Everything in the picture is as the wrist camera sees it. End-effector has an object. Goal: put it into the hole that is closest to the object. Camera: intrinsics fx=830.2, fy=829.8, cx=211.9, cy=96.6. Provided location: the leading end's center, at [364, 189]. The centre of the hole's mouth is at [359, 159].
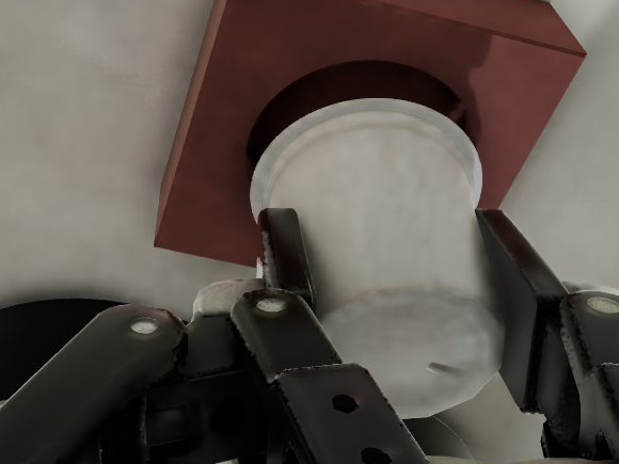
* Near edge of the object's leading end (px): [344, 97]
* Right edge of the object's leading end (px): [480, 167]
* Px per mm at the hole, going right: 4.5
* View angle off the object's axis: 41.0 degrees
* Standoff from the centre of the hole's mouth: 5.6 mm
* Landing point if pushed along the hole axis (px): [361, 174]
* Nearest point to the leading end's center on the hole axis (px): [363, 174]
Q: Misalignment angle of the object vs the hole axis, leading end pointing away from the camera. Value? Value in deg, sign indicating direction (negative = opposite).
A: -1.8
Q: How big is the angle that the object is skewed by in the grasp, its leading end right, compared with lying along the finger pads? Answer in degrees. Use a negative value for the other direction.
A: 0.0
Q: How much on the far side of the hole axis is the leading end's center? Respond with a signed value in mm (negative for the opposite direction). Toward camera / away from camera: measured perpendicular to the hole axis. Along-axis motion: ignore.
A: +4.1
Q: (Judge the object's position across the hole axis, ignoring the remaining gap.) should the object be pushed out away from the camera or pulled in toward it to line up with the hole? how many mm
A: pulled in toward the camera, 4.1 mm
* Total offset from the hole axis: 4.1 mm
